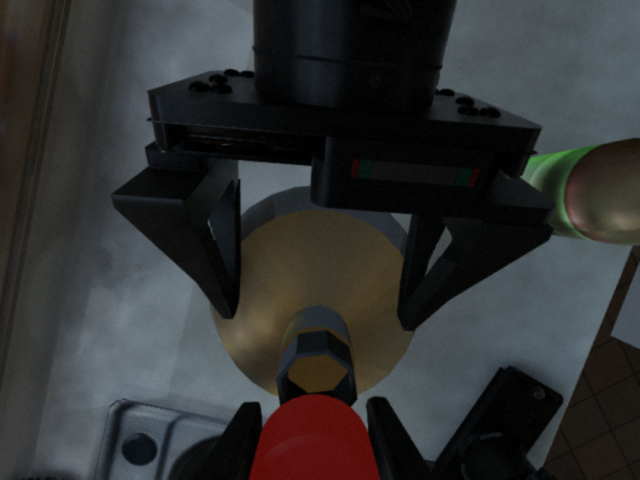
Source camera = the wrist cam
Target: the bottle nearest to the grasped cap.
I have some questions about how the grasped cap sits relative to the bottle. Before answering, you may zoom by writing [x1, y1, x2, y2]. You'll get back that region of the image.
[230, 250, 460, 480]
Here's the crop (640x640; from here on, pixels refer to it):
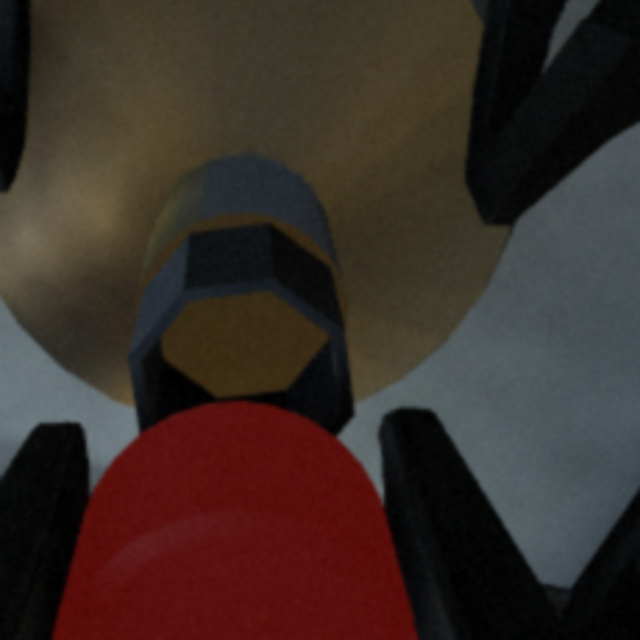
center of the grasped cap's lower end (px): (235, 545)
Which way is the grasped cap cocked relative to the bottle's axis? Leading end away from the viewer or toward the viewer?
away
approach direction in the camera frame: [-0.01, -0.12, 0.99]
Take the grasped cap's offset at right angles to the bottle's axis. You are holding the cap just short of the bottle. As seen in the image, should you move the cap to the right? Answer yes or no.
Yes
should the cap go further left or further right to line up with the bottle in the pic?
further right
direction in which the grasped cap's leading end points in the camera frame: [-0.02, -0.01, 1.00]
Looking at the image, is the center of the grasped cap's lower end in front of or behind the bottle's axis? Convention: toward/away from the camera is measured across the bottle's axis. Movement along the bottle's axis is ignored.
behind
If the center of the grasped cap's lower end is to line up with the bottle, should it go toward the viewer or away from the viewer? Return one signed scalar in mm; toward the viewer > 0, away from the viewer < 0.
11.0
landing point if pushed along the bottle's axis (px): (235, 476)
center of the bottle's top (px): (242, 387)
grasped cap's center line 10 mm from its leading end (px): (235, 614)
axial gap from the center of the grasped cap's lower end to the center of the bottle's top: 10.8 mm
